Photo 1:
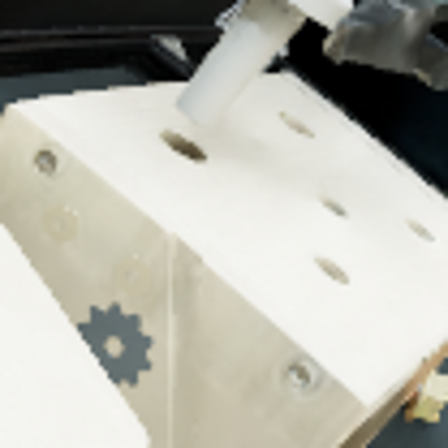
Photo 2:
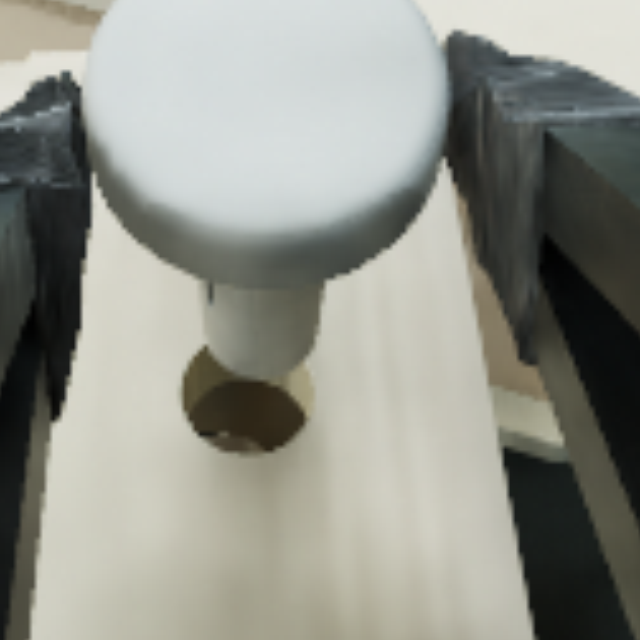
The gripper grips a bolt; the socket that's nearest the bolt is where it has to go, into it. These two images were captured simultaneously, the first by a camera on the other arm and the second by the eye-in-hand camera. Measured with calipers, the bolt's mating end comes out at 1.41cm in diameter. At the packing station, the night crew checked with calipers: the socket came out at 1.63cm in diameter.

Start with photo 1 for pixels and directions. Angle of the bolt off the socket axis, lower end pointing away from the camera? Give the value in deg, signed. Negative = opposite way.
-7

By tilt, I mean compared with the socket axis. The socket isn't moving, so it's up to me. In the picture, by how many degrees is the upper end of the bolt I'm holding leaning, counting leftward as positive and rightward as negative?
-3°

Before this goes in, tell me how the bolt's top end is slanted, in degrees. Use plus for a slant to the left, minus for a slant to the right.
-3°

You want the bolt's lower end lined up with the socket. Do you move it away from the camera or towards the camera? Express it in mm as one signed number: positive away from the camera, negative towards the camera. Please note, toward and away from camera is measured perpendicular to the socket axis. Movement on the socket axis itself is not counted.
2.2

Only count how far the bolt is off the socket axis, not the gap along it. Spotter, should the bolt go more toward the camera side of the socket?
No

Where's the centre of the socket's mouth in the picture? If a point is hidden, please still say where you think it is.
x=183, y=145

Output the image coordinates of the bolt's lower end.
x=192, y=116

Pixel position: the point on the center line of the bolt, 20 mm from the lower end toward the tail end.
x=232, y=64

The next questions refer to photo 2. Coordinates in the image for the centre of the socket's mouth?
x=247, y=391

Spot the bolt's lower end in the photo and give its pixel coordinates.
x=260, y=324

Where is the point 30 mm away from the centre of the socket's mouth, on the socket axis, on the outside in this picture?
x=246, y=252

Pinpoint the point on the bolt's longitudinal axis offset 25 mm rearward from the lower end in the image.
x=262, y=227

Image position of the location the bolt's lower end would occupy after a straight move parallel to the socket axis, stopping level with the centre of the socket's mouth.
x=260, y=369

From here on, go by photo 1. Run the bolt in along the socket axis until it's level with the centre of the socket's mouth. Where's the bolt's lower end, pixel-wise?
x=174, y=143

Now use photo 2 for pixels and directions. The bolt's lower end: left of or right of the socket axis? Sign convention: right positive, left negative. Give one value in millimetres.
1.6
